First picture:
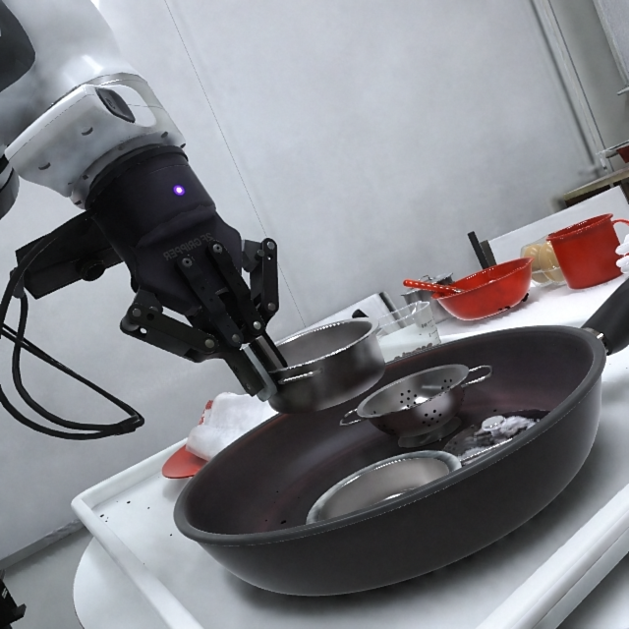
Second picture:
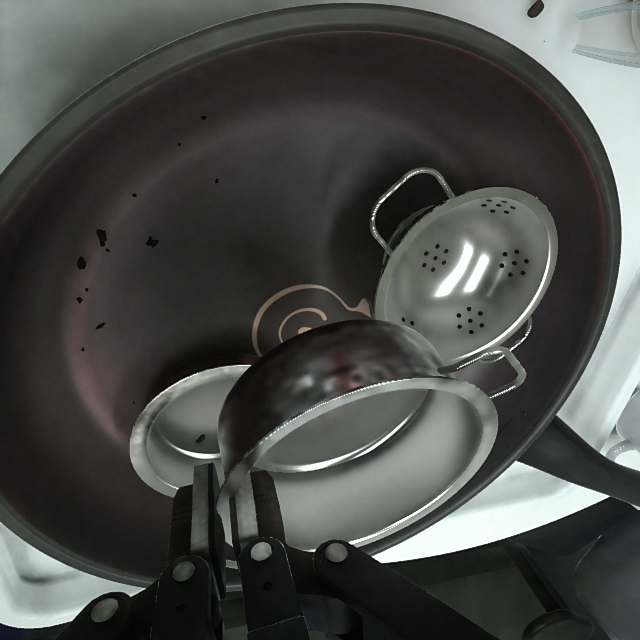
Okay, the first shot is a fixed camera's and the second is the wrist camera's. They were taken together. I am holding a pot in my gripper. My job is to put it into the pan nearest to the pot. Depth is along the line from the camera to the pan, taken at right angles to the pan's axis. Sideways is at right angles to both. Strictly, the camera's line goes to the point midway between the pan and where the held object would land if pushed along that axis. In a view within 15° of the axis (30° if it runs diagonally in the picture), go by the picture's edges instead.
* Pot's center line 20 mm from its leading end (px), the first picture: (320, 363)
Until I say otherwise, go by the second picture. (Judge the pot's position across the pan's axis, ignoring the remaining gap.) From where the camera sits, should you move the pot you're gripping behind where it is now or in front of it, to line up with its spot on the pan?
Behind
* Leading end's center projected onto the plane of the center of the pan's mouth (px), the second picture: (311, 361)
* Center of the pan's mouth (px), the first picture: (376, 411)
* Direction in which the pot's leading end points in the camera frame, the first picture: [0.33, 0.93, 0.18]
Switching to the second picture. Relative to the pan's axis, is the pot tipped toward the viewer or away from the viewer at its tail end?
Away
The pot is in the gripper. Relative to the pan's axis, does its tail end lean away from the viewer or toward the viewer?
Away
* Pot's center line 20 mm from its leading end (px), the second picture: (348, 443)
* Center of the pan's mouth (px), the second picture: (338, 396)
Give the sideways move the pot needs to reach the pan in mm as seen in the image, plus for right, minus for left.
+4 mm
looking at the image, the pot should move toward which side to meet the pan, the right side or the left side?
the right side
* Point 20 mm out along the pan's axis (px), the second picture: (354, 426)
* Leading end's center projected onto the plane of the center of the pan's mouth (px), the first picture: (343, 421)
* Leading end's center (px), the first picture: (329, 388)
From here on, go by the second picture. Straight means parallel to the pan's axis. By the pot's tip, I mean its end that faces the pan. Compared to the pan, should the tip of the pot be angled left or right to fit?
Left.
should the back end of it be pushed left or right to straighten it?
right
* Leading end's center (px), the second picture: (330, 401)
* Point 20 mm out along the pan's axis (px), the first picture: (365, 386)
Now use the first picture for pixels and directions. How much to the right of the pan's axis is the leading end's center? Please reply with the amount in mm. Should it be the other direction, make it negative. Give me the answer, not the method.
-25
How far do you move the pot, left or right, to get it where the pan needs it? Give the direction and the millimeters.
25 mm right
